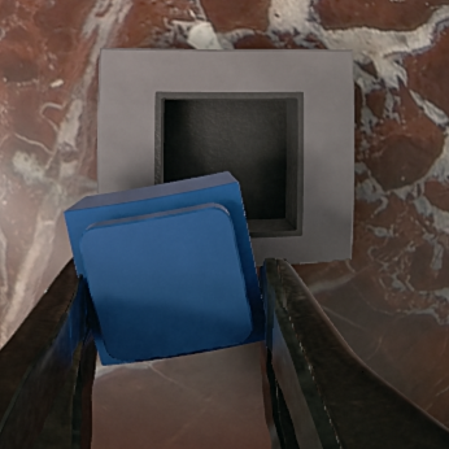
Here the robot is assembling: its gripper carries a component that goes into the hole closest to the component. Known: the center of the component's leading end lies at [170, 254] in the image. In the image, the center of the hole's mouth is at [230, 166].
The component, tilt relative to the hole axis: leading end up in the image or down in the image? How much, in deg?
1° down
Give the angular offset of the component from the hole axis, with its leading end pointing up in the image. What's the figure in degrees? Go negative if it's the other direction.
-1
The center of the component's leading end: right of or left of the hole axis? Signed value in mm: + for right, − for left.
-13.9
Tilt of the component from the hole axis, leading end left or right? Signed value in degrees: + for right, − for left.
0
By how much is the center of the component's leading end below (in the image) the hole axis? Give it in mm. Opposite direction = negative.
18.3
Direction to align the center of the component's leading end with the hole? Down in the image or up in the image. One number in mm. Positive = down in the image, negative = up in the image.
-18.3
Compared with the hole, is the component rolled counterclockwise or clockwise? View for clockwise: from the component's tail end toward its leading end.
counterclockwise
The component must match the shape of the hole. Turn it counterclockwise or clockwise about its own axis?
clockwise
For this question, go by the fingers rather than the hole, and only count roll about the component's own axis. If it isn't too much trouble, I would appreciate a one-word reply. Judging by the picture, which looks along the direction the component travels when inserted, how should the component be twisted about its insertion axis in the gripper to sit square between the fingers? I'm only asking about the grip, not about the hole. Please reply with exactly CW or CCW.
CW
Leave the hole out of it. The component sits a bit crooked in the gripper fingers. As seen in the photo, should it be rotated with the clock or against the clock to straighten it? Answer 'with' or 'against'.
with
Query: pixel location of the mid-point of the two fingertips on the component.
[179, 284]
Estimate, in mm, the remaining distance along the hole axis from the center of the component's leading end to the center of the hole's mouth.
Unclear when looking along the axis: about 2 to 15 mm. A side view would help.
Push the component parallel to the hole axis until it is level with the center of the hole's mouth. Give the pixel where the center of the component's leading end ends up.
[172, 239]
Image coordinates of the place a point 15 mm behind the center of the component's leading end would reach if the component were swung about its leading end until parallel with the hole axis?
[167, 276]
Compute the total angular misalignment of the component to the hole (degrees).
2
